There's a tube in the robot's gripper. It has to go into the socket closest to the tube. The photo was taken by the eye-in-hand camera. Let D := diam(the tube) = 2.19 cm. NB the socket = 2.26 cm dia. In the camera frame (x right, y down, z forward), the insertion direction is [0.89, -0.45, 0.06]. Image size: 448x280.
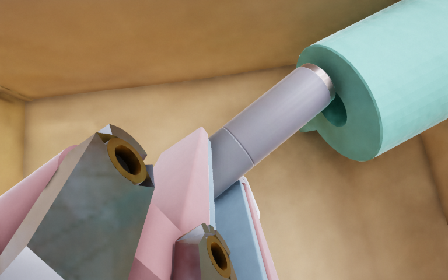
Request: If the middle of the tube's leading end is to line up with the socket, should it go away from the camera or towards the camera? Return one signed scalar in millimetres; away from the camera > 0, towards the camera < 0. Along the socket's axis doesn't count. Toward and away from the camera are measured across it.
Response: 9

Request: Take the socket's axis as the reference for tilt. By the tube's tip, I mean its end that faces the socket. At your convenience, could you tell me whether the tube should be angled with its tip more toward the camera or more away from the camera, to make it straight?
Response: Toward

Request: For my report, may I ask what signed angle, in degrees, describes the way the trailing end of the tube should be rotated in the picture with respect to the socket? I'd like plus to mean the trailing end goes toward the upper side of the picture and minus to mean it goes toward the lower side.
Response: +12°

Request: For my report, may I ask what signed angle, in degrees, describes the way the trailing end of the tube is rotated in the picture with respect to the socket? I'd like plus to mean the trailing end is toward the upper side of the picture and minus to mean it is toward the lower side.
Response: -12°

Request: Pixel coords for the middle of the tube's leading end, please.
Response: (317,82)

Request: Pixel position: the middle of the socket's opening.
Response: (330,106)

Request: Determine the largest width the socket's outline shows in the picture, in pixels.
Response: 47 px

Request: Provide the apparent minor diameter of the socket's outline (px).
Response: 23 px

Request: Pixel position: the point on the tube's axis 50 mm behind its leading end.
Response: (231,151)

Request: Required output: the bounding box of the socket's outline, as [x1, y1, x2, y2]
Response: [316, 84, 347, 127]

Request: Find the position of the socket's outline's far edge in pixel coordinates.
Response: (320,110)

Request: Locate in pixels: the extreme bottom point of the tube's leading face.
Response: (331,100)

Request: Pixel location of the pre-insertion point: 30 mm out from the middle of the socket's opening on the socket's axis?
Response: (276,134)

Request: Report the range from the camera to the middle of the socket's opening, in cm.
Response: 13.4 cm

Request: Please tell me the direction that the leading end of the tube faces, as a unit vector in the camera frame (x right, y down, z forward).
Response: [0.78, -0.62, 0.10]

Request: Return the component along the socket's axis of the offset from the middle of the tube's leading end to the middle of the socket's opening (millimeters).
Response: 5 mm

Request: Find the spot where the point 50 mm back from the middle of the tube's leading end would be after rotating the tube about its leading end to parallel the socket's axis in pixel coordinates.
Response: (218,132)

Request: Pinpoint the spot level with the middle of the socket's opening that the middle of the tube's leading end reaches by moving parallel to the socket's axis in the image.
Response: (326,77)

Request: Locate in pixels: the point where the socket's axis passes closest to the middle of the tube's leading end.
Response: (322,110)
